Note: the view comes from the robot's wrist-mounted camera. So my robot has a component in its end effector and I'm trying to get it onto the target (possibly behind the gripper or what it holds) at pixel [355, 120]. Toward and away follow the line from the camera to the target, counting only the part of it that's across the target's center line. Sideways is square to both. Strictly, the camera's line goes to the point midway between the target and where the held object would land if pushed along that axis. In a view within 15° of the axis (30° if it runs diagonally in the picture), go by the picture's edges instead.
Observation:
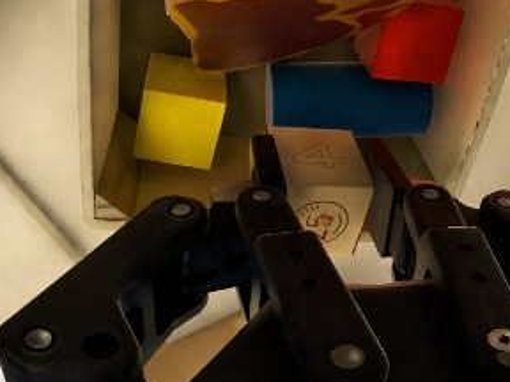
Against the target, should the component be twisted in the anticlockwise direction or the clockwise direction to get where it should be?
anticlockwise
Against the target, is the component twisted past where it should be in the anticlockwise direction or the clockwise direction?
clockwise
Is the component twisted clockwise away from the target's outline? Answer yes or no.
Yes
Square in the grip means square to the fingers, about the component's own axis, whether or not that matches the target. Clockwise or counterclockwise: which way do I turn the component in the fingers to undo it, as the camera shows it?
counterclockwise
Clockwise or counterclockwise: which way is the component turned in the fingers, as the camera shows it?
clockwise
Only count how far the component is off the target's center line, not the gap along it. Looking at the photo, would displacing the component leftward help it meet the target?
No
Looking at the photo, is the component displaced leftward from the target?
Yes
